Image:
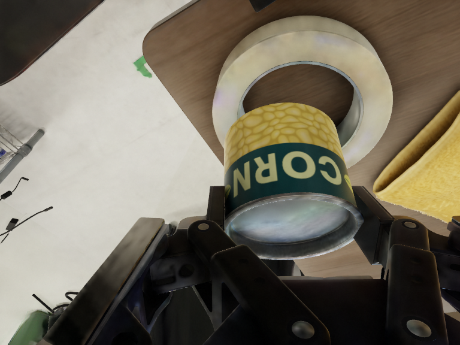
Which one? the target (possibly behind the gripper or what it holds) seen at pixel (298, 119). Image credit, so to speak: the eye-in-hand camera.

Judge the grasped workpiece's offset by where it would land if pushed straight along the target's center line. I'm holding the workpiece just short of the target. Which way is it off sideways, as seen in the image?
Left.
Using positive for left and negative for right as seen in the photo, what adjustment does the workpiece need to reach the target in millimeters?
-12.0 mm
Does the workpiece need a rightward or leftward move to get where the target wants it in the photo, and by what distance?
Rightward, 12.0 mm
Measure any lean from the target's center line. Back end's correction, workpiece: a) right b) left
b
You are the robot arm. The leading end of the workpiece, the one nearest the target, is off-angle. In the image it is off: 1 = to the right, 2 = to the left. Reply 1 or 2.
2
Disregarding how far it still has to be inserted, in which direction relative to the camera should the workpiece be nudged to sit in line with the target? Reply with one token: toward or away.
away
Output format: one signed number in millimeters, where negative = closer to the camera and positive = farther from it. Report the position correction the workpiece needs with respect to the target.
5.8
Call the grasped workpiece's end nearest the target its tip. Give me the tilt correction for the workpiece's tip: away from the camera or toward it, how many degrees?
Away from the camera, 12°
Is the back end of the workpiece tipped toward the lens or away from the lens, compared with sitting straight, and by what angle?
Away from the lens, 12°
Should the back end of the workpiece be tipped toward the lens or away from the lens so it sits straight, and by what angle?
Toward the lens, 12°
